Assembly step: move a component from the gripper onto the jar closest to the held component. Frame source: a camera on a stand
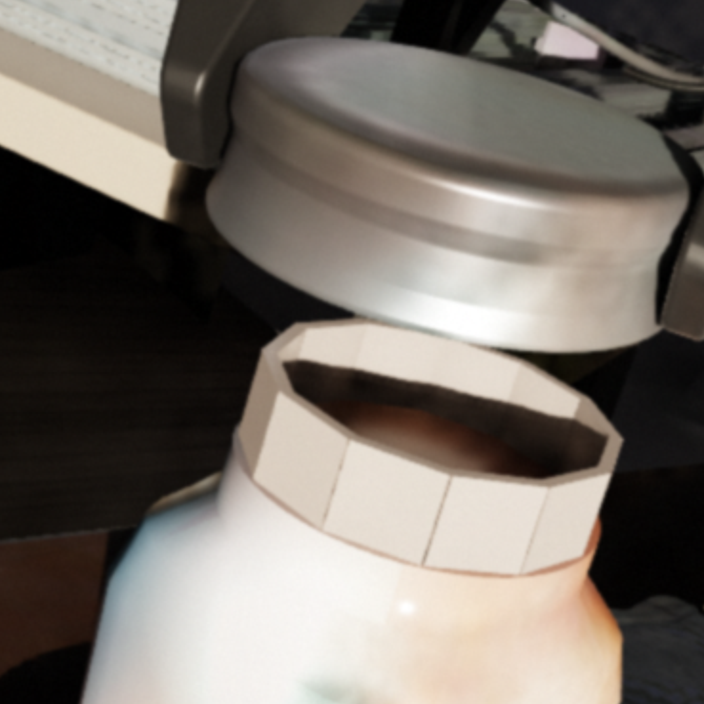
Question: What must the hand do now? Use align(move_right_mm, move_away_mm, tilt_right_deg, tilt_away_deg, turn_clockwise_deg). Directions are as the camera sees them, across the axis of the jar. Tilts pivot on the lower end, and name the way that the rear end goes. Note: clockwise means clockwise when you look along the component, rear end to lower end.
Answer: align(4.3, 8.7, 2, 4, 0)
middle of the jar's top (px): x=447, y=395
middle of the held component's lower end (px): x=446, y=247
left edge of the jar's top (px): x=267, y=341
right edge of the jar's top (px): x=623, y=447
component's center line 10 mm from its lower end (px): x=473, y=142
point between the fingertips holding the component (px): x=452, y=231
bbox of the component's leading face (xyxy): [205, 160, 672, 354]
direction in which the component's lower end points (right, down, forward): [-0.28, 0.92, 0.26]
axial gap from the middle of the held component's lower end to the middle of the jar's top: 16.7 mm
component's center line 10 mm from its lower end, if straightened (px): x=478, y=142
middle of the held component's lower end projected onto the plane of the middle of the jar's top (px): x=393, y=415
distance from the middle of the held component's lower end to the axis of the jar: 9.7 mm
